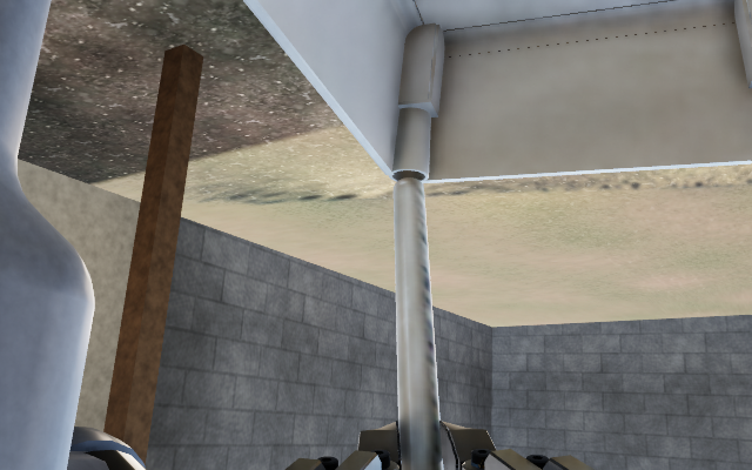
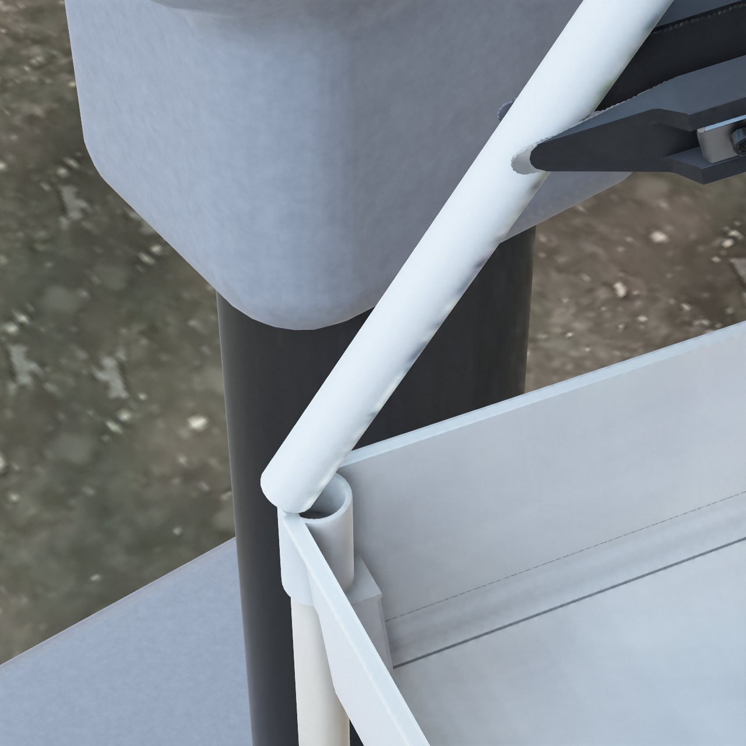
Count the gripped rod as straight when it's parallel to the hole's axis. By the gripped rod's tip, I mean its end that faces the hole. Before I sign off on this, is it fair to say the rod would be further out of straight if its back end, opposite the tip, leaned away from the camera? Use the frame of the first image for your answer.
No
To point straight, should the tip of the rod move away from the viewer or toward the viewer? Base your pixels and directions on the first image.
toward
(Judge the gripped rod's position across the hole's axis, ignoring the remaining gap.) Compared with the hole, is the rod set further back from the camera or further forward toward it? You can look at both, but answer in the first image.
Further back
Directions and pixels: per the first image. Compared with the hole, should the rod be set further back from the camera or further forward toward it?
Further forward
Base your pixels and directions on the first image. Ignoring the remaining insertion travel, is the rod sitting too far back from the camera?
Yes.
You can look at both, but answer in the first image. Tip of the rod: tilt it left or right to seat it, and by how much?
Right by 4°
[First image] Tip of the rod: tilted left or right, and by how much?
Left by 4°
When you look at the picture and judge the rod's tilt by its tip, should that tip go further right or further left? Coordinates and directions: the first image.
The tip should go further right.
